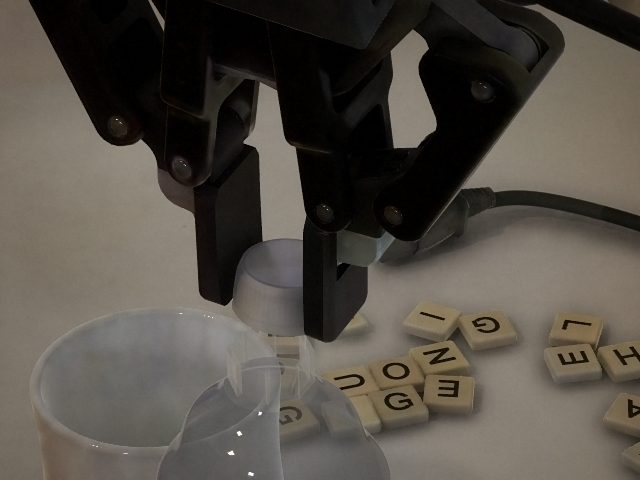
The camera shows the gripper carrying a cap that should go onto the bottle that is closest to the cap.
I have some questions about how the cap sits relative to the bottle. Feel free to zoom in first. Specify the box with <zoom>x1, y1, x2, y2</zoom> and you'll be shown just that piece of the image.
<zoom>180, 240, 390, 450</zoom>
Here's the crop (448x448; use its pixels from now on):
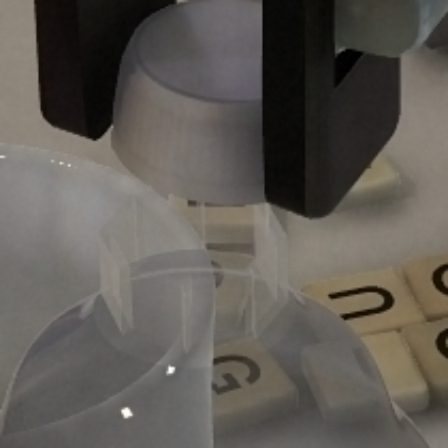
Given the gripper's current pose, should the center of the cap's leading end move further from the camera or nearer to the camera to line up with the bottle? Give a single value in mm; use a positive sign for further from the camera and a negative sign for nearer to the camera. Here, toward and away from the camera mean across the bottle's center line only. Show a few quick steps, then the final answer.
Lower end at [227, 140], bottle at [192, 233]
Gap along the axis ≈ 9.3 mm
Pushed straight on, it lands at [229, 204]
Its miss has a component of 27.9 px further from the camera
Scale that way ≈ 4.69 px/mm
Offset = 27.9 / 4.69 = 5.9 mm
Final answer: -5.9
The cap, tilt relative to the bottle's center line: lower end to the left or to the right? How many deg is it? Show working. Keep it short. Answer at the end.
Lower end at [227, 140]
10 mm back along its center line: [231, 70]
If it were straight, that would be at [226, 71]
The difference has a component of 5.4 px to the right
At about 8.35 px/mm, that's 5.4 / 8.35 = 0.6 mm
Its tail end leans asin(0.6 / 10) = 3° that way, so its lower end points to the left
Final answer: 3 degrees left
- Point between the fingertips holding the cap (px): [223, 127]
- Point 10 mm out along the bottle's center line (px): [190, 164]
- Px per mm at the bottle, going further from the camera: 4.7
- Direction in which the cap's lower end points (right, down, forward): [-0.05, 0.85, 0.52]
